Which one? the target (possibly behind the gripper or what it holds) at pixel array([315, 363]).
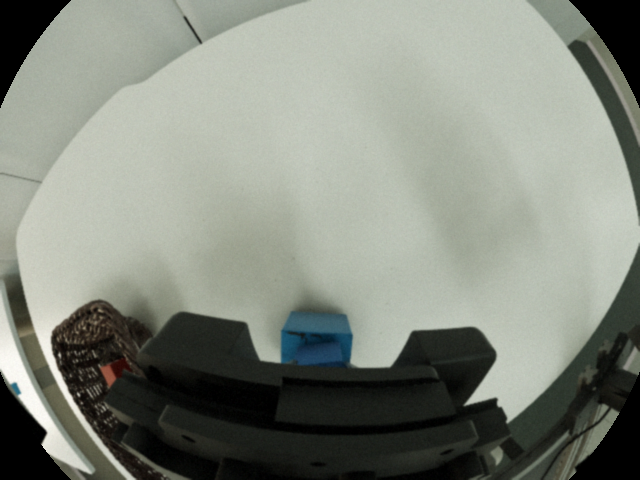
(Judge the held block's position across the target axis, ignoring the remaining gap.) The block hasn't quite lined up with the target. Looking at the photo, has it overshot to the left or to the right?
It has overshot to the right.

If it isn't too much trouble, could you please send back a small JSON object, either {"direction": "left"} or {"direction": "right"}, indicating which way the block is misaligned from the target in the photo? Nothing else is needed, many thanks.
{"direction": "right"}

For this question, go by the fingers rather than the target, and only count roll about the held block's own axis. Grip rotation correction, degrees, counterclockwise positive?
-12°

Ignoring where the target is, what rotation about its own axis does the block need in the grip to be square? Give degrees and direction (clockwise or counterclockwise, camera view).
12° clockwise

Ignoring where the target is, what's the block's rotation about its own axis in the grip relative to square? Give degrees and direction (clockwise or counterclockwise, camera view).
12° counterclockwise

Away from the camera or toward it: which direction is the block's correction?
Away from the camera.

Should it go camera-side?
No.

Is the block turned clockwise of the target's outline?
No.

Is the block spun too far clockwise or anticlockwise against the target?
anticlockwise
